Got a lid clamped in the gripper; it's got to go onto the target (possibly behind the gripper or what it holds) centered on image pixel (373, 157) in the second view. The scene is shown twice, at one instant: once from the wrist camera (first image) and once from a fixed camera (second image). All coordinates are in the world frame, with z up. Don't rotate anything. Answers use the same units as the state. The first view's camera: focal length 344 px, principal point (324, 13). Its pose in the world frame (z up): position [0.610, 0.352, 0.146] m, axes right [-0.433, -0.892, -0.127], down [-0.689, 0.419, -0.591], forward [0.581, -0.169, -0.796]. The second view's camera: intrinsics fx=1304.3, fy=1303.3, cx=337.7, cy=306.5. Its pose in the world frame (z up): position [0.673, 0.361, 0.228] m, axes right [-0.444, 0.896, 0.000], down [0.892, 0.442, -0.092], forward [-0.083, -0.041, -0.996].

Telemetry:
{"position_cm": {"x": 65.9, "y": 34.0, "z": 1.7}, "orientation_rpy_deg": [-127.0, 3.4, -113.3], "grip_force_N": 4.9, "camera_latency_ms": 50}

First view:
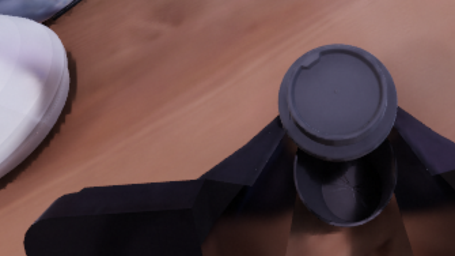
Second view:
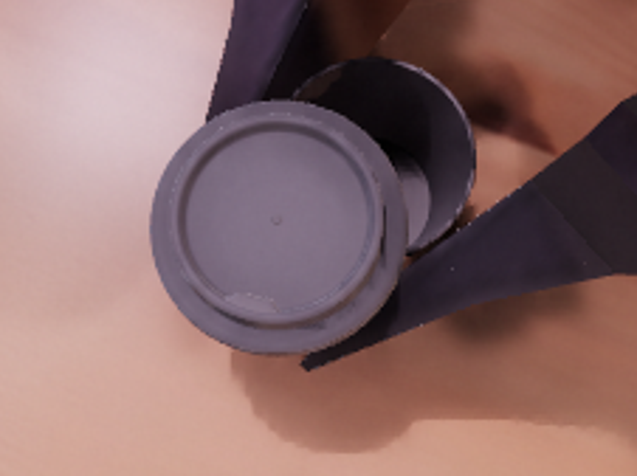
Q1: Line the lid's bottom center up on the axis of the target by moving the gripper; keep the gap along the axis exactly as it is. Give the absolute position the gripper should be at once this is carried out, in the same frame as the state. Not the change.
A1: {"x": 64.2, "y": 34.7, "z": 1.7}
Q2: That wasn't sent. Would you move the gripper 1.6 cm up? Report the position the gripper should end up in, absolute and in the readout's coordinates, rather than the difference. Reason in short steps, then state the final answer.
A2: Now at {"x": 65.9, "y": 34.0, "z": 1.7}
Move by {"x": 0.0, "y": 0.0, "z": 1.6}
x: 65.9 + 0.0 = 65.9
y: 34.0 + 0.0 = 34.0
z: 1.7 + 1.6 = 3.3
Answer: {"x": 65.9, "y": 34.0, "z": 3.3}
